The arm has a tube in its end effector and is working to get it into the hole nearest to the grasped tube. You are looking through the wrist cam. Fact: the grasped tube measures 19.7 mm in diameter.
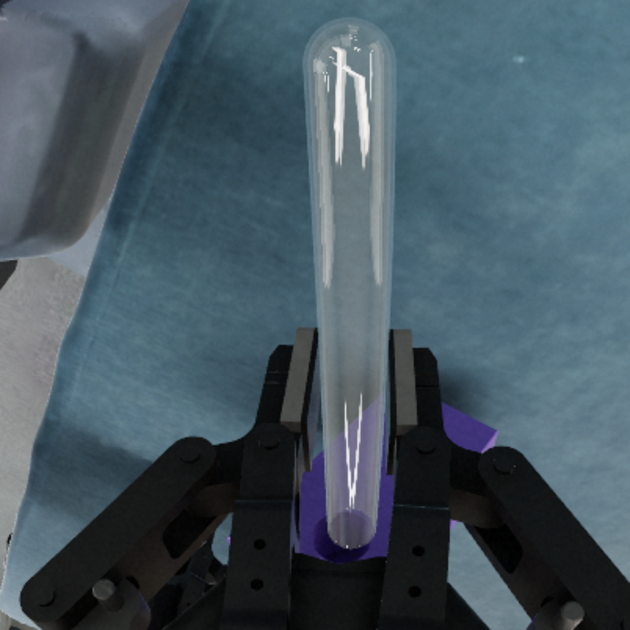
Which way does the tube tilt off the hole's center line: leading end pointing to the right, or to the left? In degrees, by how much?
Left, 0.5°
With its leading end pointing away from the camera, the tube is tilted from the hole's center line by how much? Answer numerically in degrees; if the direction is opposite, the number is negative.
-0.2
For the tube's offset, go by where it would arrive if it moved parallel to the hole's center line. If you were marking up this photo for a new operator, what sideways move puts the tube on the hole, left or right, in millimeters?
Left, 4.0 mm
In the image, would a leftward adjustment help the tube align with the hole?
Yes
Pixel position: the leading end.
(351, 528)
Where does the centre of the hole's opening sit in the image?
(342, 536)
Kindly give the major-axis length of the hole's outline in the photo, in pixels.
60 px
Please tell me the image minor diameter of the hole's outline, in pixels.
51 px
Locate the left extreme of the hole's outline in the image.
(311, 537)
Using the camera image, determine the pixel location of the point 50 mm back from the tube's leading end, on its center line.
(352, 460)
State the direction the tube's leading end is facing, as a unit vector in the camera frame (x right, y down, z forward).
[0.06, 0.84, 0.54]
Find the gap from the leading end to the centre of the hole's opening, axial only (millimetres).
6.3 mm
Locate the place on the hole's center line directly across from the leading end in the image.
(341, 529)
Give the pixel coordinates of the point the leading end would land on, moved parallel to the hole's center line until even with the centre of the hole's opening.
(351, 535)
